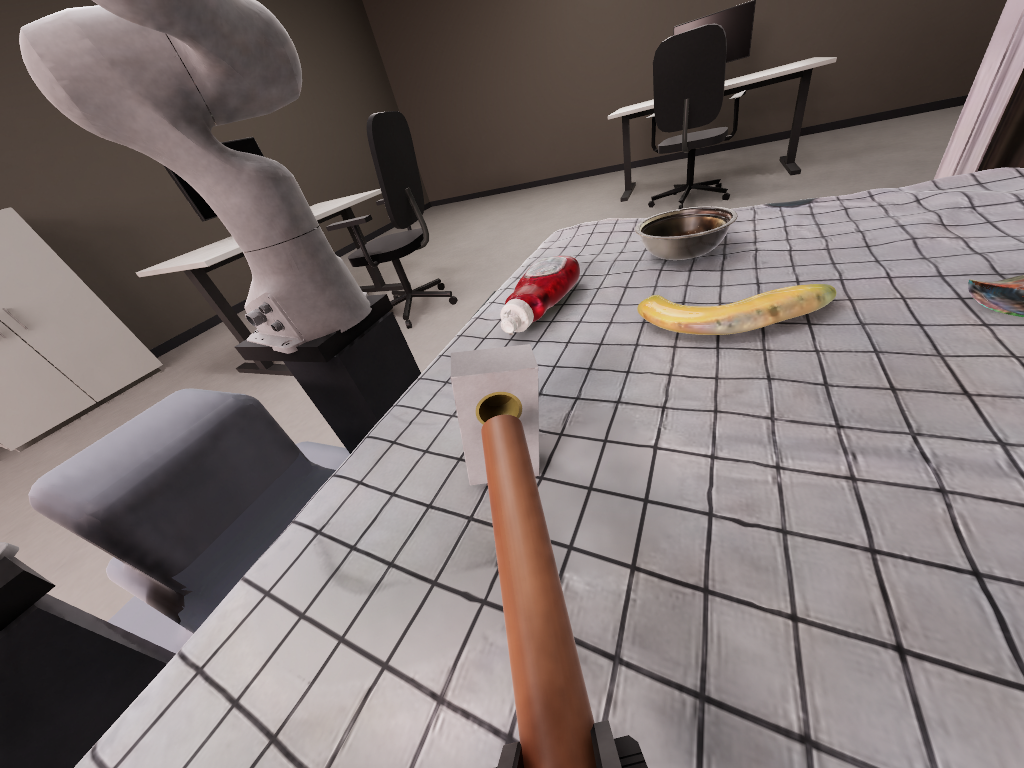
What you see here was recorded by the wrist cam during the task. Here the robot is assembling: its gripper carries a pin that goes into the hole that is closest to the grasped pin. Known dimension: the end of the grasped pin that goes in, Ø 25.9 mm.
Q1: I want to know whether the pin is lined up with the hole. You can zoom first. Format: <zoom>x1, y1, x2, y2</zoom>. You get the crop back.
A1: <zoom>370, 310, 620, 560</zoom>
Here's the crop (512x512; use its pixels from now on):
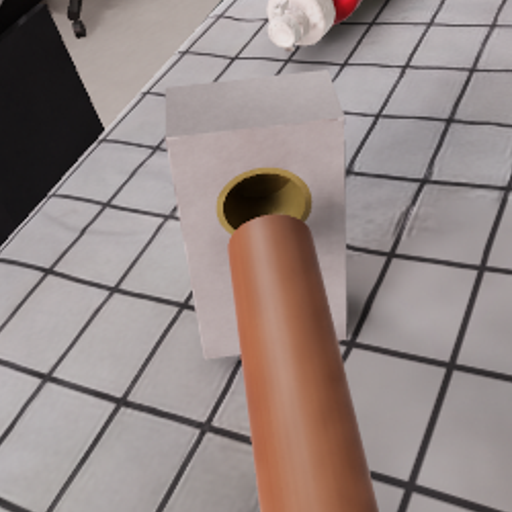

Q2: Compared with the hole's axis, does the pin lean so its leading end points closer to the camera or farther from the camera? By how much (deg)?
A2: Closer, 7°

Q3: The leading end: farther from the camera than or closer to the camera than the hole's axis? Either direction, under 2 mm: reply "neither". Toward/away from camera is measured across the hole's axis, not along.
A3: neither
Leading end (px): (269, 241)
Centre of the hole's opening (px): (264, 206)
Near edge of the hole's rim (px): (259, 173)
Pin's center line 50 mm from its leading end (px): (297, 388)
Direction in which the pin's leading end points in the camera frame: [-0.16, -0.65, 0.74]
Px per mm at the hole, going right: 3.1
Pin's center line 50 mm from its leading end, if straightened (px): (291, 375)
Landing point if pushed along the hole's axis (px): (264, 205)
